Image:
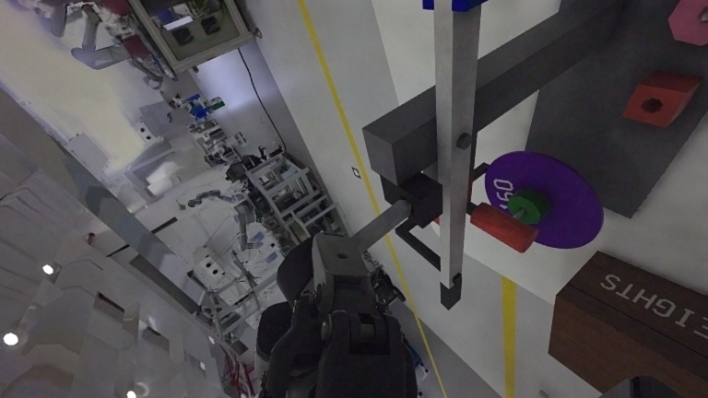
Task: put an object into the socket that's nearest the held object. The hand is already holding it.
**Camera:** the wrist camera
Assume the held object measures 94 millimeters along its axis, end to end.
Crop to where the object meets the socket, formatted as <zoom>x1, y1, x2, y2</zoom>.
<zoom>350, 150, 450, 250</zoom>
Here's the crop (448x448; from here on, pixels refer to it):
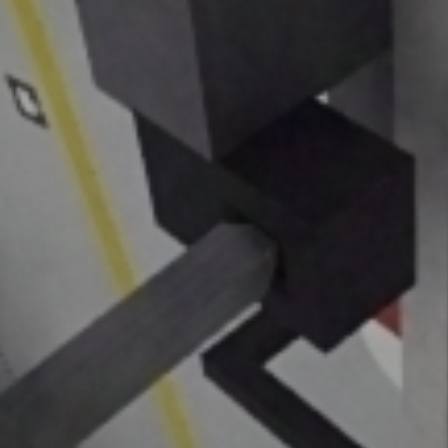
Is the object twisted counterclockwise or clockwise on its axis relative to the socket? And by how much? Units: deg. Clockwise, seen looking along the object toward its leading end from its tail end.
Can't tell exactly from this view: somewhere between 22 degrees clockwise and 9 degrees counterclockwise. I'd look again from closer, or from another side.
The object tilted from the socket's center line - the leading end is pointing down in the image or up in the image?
Up
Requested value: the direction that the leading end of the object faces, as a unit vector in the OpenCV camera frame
[0.78, -0.56, 0.29]
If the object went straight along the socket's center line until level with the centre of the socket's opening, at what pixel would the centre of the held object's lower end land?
(276, 233)
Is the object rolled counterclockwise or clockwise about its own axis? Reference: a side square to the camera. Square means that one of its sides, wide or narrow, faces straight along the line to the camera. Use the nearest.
Counterclockwise
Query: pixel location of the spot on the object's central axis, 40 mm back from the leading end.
(52, 408)
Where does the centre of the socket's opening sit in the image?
(254, 249)
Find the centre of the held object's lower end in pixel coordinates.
(263, 242)
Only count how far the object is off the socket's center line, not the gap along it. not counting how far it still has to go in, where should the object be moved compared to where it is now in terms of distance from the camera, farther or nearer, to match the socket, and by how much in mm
farther, 9.4 mm
